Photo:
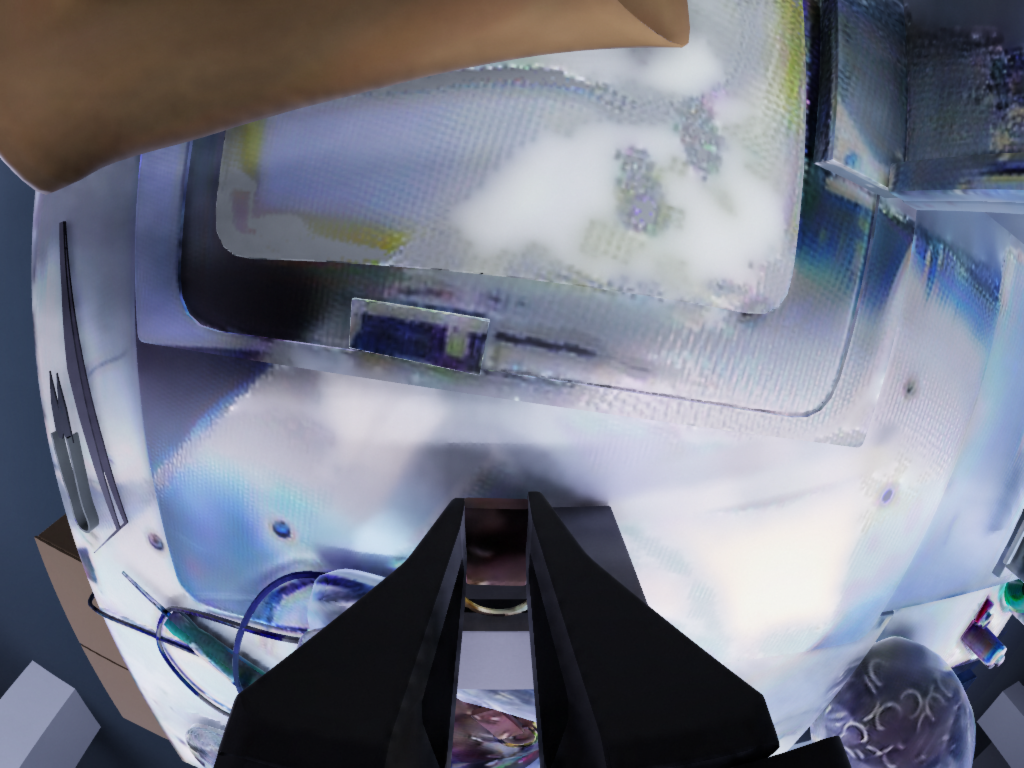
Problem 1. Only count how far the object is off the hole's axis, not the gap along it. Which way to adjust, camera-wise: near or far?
Far.
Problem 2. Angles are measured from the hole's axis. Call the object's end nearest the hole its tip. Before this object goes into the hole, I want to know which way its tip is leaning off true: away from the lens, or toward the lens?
Away from the lens
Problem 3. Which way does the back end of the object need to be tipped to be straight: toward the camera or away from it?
The back end needs to be tipped away from the camera.
